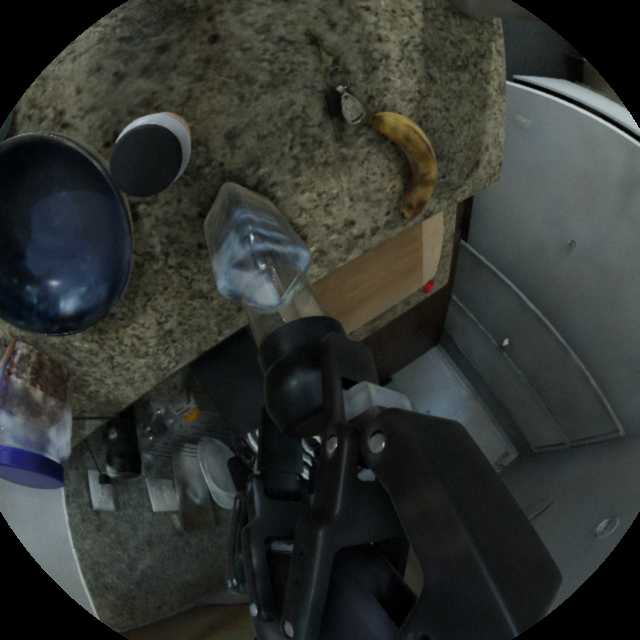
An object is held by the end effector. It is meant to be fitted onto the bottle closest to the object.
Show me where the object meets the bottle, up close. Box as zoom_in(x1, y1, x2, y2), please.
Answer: zoom_in(220, 280, 370, 430)
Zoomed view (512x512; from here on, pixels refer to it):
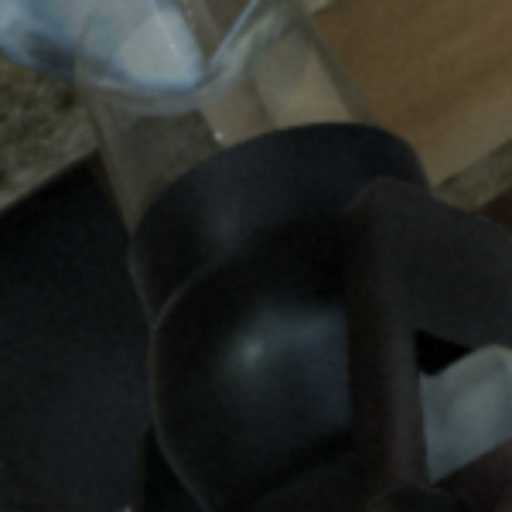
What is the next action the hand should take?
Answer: Swing the object's back end 5 deg to the right, pivoting on its leading end. Shift the object 2.4 mm further from the camera. Then guide it straight on.
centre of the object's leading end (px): (280, 228)
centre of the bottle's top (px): (269, 205)
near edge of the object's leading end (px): (236, 141)
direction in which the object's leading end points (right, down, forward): [-0.34, -0.73, 0.59]
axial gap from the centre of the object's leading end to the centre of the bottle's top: 6.2 mm
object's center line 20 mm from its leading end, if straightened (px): (336, 335)
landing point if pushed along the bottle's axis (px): (265, 198)
